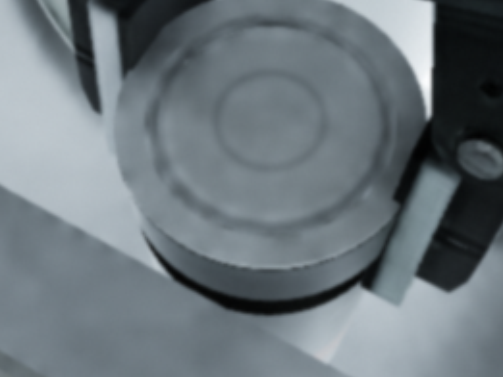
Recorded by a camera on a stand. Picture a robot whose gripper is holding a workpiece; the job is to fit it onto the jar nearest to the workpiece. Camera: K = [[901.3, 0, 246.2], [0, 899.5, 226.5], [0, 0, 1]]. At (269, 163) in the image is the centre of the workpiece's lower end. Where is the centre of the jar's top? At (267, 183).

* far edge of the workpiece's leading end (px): (278, 42)
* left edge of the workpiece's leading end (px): (127, 155)
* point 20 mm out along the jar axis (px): (271, 128)
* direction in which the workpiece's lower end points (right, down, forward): [0.02, 0.38, 0.92]
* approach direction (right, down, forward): [0.00, 0.32, 0.95]
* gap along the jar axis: 9 mm
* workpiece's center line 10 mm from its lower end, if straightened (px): (271, 134)
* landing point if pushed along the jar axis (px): (268, 185)
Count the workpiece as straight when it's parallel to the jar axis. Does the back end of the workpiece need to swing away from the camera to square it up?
No
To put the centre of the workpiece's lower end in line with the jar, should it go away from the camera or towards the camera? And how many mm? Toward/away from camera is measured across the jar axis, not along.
0 mm
